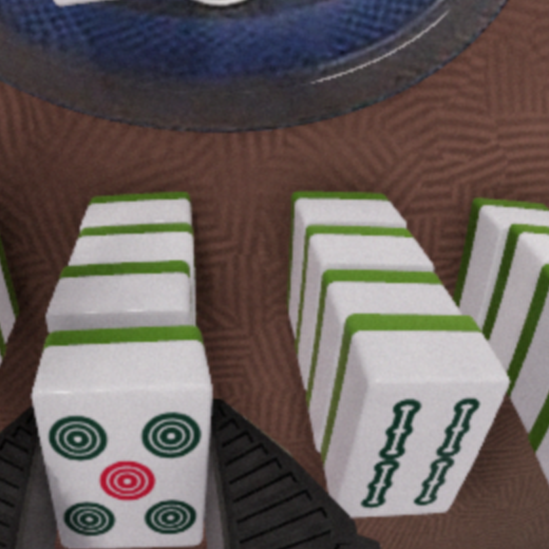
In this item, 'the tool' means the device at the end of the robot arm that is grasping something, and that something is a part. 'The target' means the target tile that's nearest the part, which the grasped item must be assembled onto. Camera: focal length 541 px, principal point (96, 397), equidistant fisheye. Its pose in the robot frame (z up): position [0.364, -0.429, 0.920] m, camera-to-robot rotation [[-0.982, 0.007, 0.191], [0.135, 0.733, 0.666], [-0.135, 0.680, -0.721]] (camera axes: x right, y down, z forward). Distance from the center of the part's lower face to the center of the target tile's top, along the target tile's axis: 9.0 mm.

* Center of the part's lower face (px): (128, 411)
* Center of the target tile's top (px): (125, 388)
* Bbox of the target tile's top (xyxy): [42, 308, 193, 450]
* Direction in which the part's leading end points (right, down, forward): [0.06, -0.59, 0.81]
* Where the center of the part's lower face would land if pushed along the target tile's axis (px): (131, 387)

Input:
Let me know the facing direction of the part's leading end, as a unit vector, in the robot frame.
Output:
[0.09, 0.11, -0.99]

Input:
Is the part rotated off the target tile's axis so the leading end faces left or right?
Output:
Left

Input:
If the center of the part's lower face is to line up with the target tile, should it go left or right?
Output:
Left

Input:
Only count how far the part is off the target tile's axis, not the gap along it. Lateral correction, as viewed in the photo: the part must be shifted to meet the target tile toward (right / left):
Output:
Left

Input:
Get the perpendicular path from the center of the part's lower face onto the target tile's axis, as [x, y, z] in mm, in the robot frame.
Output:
[1.7, 0.1, 0.0]

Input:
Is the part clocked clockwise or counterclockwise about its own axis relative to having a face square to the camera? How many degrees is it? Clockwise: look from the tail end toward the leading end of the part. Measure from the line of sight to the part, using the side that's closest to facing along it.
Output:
Counterclockwise, 4 degrees

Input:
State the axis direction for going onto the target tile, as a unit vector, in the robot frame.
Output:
[0.00, 0.00, -1.00]

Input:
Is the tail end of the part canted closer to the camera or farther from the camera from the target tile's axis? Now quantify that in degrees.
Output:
Closer, 7 degrees
